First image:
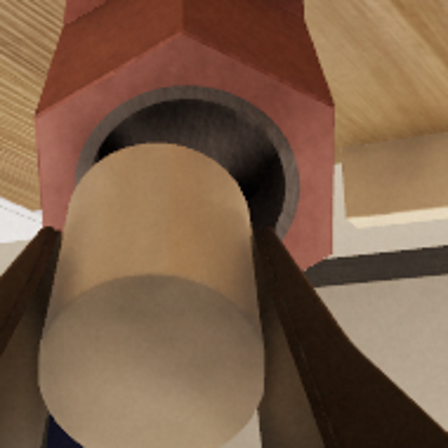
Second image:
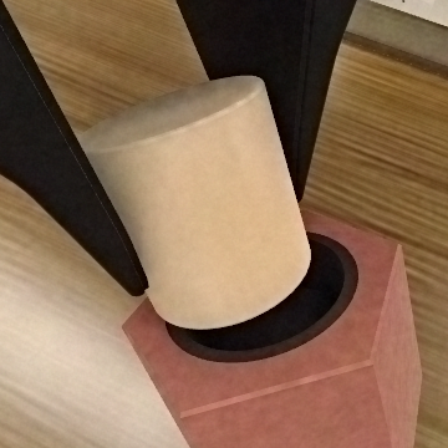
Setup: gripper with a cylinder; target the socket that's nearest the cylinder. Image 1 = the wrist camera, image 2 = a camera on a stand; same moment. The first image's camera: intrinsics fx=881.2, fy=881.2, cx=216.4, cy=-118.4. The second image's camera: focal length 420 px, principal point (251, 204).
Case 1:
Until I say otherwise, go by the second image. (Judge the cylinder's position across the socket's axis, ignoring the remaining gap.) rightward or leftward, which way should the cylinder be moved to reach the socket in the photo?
rightward
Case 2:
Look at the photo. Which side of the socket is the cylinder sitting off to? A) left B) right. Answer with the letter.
A
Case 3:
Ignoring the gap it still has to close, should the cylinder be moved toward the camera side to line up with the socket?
No
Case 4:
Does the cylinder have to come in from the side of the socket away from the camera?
No
